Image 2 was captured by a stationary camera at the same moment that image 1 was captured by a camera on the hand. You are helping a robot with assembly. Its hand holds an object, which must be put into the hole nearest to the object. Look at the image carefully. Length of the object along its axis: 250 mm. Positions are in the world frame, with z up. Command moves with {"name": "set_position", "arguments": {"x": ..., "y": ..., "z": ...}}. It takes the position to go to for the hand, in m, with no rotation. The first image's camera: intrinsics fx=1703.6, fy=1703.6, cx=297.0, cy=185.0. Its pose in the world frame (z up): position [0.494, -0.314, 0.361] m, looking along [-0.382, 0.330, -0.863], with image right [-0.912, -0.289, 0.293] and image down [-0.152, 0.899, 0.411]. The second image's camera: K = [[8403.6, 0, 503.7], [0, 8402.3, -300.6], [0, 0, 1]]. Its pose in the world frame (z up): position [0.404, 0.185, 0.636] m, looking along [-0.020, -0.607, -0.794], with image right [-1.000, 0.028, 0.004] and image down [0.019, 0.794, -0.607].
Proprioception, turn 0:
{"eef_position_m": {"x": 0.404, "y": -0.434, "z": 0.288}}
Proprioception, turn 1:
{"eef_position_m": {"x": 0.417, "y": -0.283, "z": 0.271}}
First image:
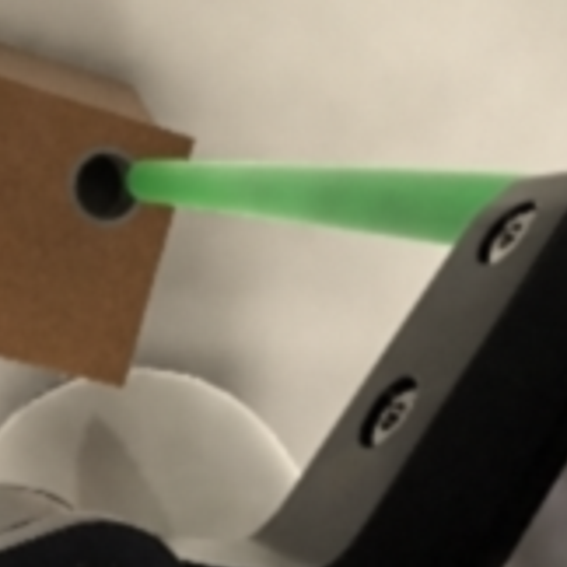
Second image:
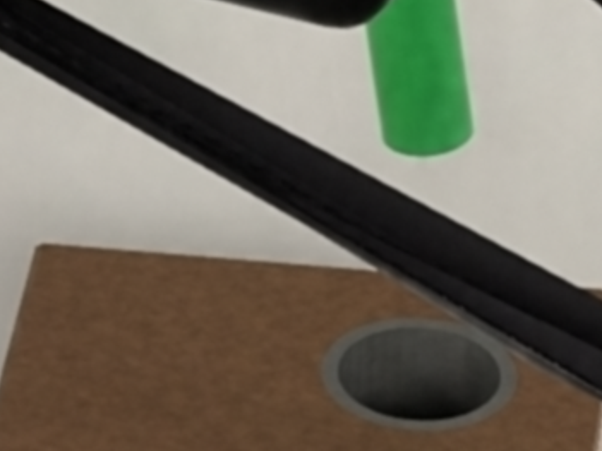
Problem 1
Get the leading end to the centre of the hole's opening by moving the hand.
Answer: {"name": "set_position", "arguments": {"x": 0.418, "y": -0.272, "z": 0.251}}
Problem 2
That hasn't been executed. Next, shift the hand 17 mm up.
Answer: {"name": "set_position", "arguments": {"x": 0.417, "y": -0.283, "z": 0.288}}
